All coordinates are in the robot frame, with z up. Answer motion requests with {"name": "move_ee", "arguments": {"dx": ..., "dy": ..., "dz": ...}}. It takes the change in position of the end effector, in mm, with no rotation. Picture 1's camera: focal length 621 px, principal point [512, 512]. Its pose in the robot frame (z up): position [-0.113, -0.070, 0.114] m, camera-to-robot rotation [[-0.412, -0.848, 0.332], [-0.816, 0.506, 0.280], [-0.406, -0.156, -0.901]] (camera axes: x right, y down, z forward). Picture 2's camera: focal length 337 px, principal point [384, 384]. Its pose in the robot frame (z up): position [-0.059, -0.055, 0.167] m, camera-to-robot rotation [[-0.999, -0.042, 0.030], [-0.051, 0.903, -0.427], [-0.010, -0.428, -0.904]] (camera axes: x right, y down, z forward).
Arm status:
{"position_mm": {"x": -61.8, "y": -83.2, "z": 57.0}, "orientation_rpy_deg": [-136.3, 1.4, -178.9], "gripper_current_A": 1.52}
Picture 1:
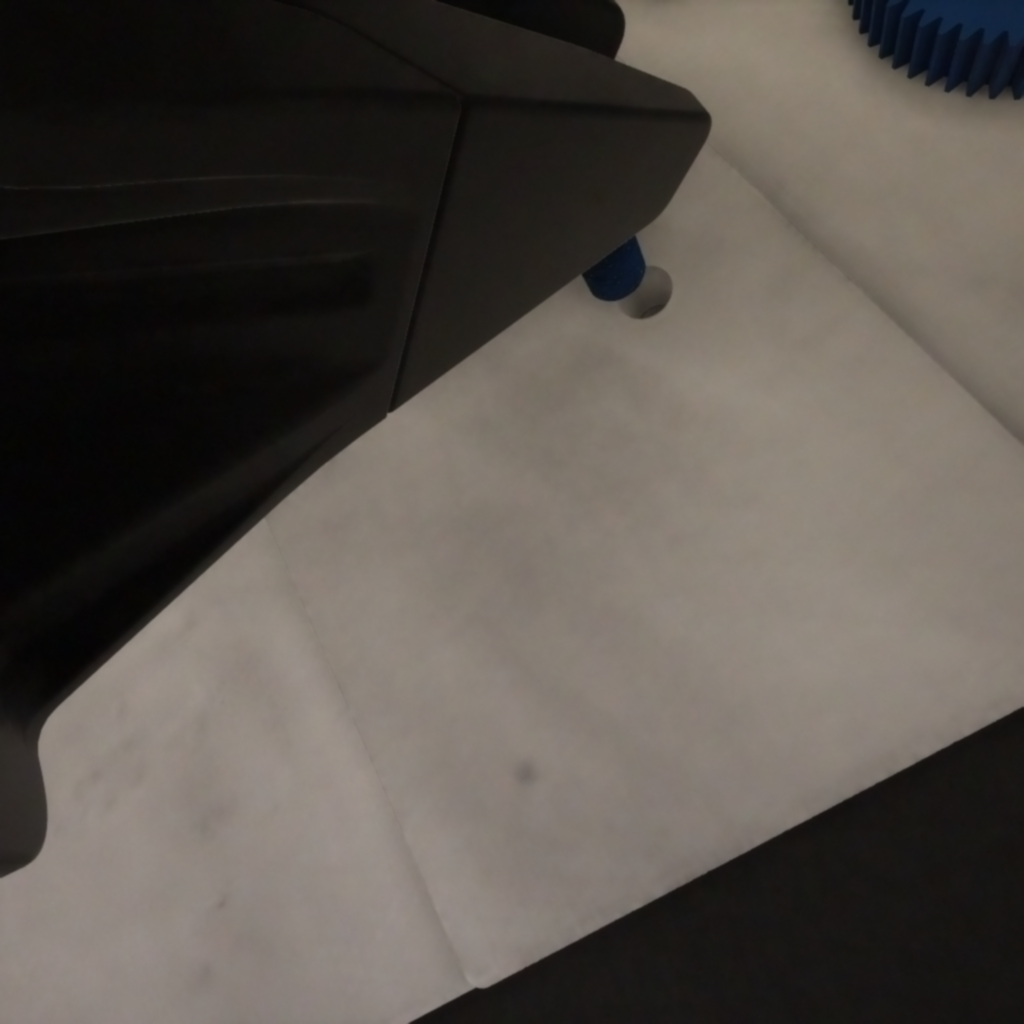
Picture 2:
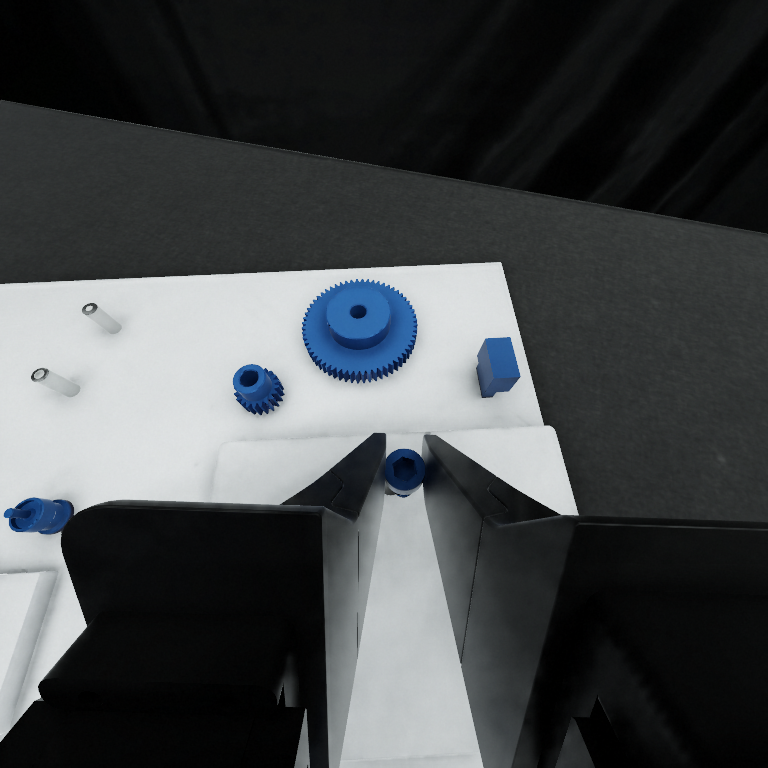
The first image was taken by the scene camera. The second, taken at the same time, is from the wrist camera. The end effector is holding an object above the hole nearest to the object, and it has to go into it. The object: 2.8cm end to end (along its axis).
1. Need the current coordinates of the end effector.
{"x": -61.8, "y": -83.2, "z": 57.0}
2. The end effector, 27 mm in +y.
{"name": "move_ee", "arguments": {"dx": 0.0, "dy": 27.0, "dz": 0.0}}
